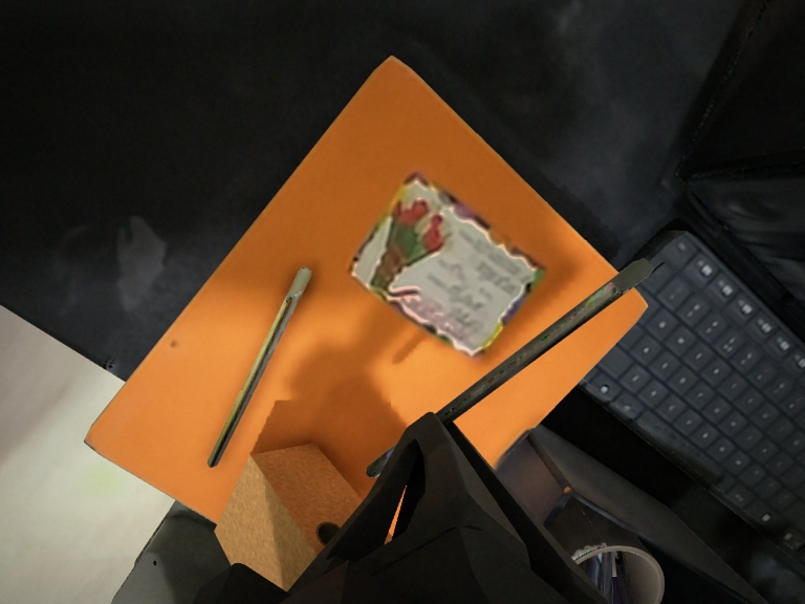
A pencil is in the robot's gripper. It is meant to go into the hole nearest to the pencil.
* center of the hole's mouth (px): (331, 535)
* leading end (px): (368, 473)
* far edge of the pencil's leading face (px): (370, 470)
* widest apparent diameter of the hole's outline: 28 px
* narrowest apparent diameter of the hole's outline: 21 px
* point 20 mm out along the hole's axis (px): (351, 497)
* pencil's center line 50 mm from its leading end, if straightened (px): (421, 373)
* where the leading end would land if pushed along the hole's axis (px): (338, 530)

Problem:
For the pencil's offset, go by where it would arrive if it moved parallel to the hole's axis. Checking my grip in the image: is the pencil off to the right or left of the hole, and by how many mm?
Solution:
Right, 2 mm

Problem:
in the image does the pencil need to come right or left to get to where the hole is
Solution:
left

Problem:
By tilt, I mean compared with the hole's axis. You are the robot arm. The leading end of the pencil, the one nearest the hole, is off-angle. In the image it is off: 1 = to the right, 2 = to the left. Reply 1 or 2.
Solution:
2

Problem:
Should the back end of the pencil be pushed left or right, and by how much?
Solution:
Left, 21°

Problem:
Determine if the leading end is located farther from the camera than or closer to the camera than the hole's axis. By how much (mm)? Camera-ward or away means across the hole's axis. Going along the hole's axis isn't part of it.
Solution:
farther, 5 mm

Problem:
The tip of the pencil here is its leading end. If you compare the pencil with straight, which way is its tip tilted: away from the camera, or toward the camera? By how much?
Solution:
Away from the camera, 5 degrees

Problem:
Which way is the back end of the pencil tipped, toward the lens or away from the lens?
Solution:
Toward the lens
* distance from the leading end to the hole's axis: 5 mm
